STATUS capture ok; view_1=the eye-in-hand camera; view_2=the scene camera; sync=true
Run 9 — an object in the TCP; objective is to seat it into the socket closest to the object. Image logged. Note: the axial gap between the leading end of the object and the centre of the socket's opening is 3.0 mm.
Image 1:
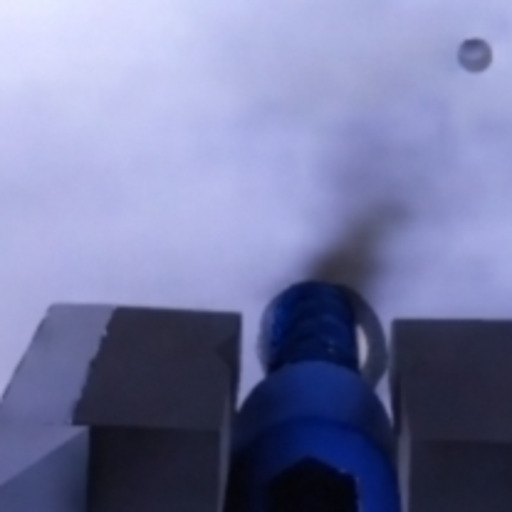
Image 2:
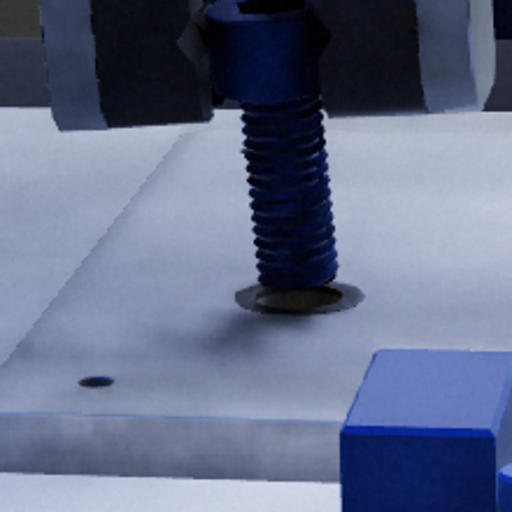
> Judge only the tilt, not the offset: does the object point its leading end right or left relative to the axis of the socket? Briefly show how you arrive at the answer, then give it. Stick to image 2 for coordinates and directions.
Leading end at [298, 278]
20 mm back along its center line: [278, 83]
If it were straight, that would be at [293, 78]
The difference has a component of 15.3 px left
At about 10.41 px/mm, that's 15.3 / 10.41 = 1.5 mm
Its tail end leans asin(1.5 / 20) = 4° that way, so its leading end points right
Answer: Right
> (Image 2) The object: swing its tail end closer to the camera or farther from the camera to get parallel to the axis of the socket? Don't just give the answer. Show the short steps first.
Leading end at [298, 278]
20 mm back along its center line: [278, 83]
If it were straight, that would be at [293, 78]
The difference has a component of 3.4 px closer to the camera
At about 2.26 px/mm, that's 3.4 / 2.26 = 1.5 mm
Its tail end leans asin(1.5 / 20) = 4° that way, so its leading end points farther from the camera
Answer: Farther
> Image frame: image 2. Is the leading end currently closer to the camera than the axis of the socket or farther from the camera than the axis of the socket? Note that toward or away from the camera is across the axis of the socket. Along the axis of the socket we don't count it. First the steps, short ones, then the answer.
Image 2: leading end at [298, 278], socket at [298, 296]
Image 1: leading end at [314, 323], socket at [322, 348]
Let g be the gap along the axis, d the offset away from image 2's camera, and s the offset to the right in image 2
s ≈ 0.1 mm
In image 2 it looks 1.8 mm out along the axis: 0.96 g + 0.27 d = 1.8
In image 1 it looks -1.9 mm out along the axis: 0.49 g + 0.84 d + 0.21 s = -1.9
Solving: g = 3.0 mm, d = -4.0 mm
Answer: Closer
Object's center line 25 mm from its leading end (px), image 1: [312, 487]
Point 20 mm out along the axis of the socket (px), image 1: [307, 495]
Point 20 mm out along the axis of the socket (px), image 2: [293, 100]
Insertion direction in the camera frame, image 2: [0.05, 0.96, 0.26]
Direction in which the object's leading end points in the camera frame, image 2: [0.12, 0.94, 0.33]
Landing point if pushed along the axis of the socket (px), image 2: [299, 307]
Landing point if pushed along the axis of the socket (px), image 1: [316, 306]
